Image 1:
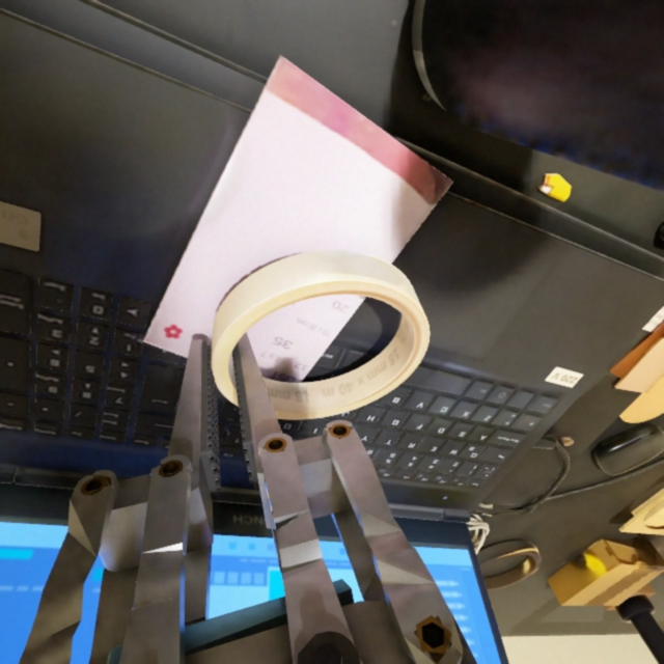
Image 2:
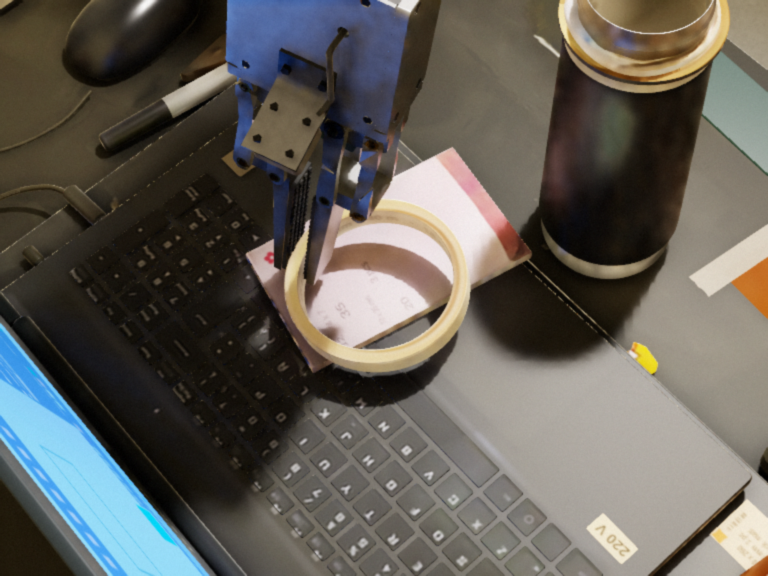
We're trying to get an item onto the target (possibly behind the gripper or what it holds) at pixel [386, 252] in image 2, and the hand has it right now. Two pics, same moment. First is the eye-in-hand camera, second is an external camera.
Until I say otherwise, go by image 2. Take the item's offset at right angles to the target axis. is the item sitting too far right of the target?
no
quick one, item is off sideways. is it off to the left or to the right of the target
to the left
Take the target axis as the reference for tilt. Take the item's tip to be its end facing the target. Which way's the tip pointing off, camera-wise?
Away from the camera.
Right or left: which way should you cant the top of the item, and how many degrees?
Right, 6 degrees
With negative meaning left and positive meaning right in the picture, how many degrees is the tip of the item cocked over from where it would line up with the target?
6°
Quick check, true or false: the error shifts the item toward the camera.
True
